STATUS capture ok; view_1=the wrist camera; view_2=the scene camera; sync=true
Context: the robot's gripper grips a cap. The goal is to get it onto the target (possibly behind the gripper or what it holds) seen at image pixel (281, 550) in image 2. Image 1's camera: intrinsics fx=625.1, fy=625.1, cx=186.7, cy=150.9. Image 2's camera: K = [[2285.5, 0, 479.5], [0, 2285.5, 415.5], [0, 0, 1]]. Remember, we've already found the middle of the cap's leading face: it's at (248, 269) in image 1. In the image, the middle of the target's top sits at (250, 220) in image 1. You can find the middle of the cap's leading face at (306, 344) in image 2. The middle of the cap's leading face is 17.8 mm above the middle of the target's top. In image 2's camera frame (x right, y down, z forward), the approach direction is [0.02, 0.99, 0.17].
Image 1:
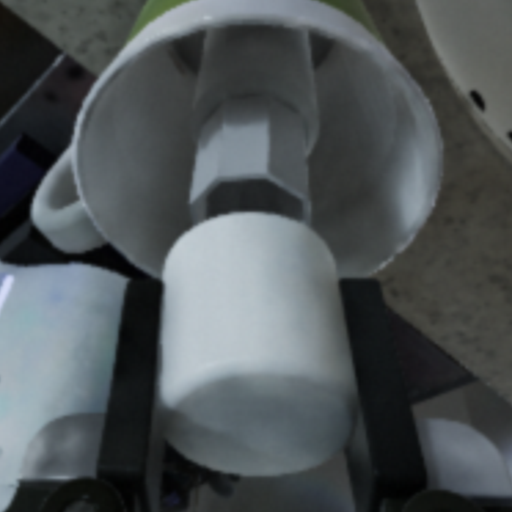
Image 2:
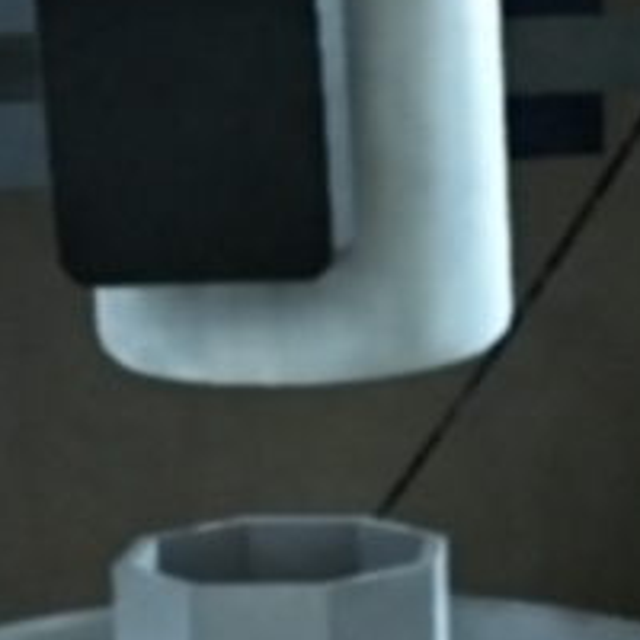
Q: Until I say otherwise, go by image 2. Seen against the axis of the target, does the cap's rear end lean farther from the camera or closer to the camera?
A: Closer

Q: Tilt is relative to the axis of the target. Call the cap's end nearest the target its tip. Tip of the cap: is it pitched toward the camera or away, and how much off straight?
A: Away, 4°
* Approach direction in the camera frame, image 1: [0.11, -0.60, 0.80]
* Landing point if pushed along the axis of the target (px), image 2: (314, 551)
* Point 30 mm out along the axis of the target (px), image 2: (268, 198)
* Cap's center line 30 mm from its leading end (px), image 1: (256, 405)

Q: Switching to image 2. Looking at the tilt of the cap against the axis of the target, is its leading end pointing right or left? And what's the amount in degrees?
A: Right, 1 degree
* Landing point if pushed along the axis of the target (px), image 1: (250, 211)
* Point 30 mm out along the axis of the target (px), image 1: (246, 328)
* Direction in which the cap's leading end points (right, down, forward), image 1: [0.04, -0.59, 0.80]
